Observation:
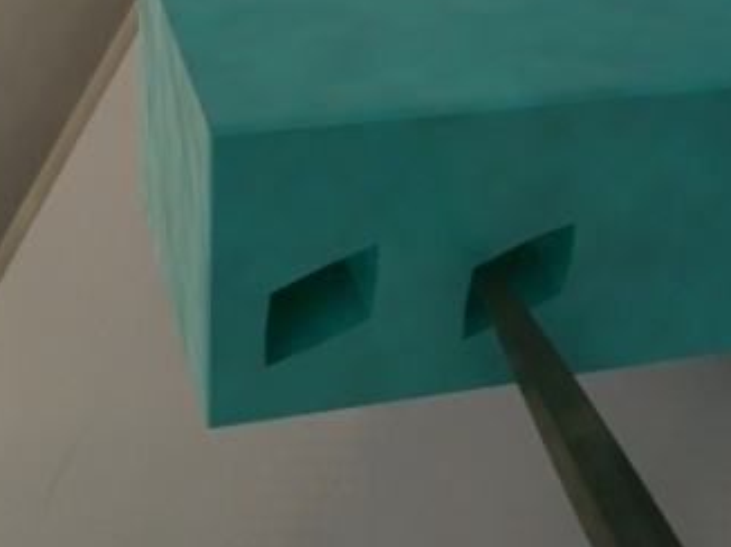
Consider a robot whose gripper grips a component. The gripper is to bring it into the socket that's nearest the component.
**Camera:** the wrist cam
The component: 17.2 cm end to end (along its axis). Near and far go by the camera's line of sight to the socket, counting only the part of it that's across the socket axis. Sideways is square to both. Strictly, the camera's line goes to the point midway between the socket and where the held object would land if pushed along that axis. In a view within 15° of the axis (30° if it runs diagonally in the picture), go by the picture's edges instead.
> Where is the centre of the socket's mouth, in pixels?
[518, 280]

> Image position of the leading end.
[485, 274]

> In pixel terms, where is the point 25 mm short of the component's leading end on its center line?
[607, 498]

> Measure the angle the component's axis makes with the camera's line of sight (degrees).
47°

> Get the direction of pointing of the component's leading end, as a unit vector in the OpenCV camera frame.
[-0.33, -0.59, 0.74]

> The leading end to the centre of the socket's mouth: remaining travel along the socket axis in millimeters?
0.9 mm

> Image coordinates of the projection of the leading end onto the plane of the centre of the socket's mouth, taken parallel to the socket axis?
[481, 267]

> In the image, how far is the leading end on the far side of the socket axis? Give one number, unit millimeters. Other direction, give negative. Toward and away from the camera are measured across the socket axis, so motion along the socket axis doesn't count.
-3.4

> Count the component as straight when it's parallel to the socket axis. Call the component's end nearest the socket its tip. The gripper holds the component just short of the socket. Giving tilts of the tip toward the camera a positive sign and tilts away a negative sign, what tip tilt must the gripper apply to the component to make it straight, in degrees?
-5°

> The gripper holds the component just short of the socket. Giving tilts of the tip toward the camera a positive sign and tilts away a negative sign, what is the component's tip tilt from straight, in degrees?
+5°
